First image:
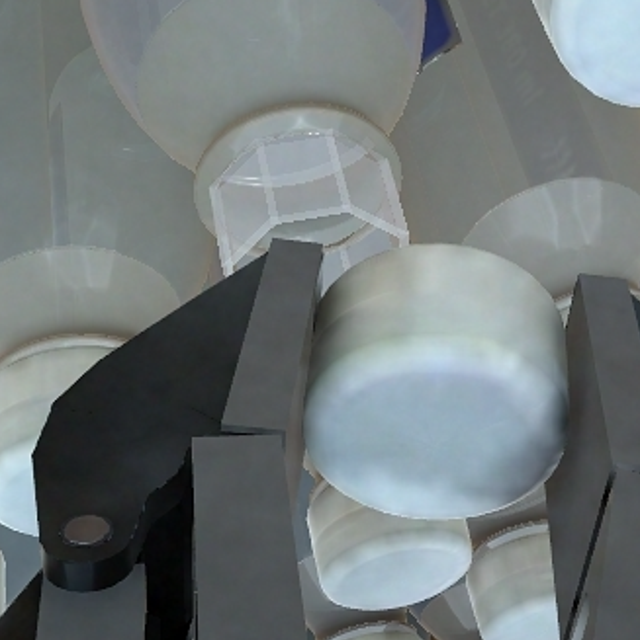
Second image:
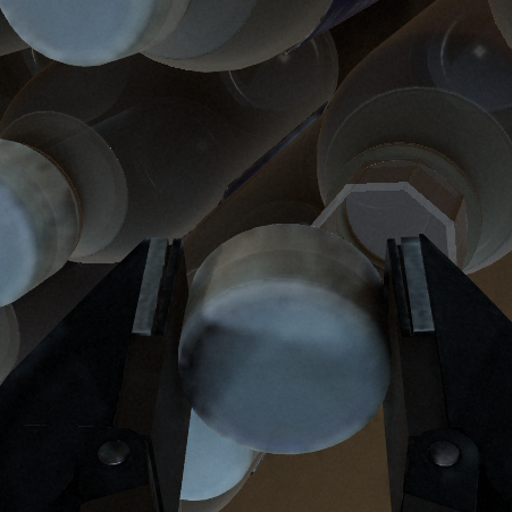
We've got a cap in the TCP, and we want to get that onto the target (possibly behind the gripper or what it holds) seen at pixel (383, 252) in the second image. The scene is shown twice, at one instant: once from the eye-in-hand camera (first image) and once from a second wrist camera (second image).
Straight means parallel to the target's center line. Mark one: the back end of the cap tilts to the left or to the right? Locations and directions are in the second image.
right
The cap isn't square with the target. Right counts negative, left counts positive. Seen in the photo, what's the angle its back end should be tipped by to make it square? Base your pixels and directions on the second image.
15°
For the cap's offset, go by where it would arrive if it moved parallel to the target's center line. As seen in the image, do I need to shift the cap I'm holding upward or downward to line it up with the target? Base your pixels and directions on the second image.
upward
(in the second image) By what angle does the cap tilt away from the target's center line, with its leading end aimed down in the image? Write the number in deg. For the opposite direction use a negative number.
-7
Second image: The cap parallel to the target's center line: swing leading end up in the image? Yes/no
No
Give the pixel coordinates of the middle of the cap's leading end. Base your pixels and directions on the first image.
[438, 339]
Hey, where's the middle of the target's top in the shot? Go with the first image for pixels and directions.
[319, 274]
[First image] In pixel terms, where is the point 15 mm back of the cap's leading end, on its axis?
[435, 426]
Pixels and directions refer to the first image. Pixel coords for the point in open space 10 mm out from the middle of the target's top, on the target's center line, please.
[332, 331]
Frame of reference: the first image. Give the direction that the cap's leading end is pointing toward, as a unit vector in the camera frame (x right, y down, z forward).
[0.00, -0.72, 0.69]
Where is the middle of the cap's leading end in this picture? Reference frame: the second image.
[287, 309]
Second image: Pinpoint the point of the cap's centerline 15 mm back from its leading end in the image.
[284, 365]
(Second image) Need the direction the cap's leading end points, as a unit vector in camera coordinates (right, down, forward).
[0.03, -0.48, 0.88]
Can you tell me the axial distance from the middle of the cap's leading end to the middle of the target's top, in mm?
16.8 mm
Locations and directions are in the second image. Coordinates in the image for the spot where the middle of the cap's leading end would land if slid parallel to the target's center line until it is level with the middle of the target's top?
[315, 269]
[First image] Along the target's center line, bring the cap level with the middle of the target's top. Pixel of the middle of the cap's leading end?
[410, 242]
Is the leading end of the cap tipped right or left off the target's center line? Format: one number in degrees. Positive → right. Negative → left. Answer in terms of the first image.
13
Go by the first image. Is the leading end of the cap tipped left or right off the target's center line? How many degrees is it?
Right, 13°
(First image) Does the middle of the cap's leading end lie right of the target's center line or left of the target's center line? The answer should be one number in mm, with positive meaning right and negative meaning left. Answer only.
13.0
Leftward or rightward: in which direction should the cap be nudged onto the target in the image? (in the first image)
Leftward
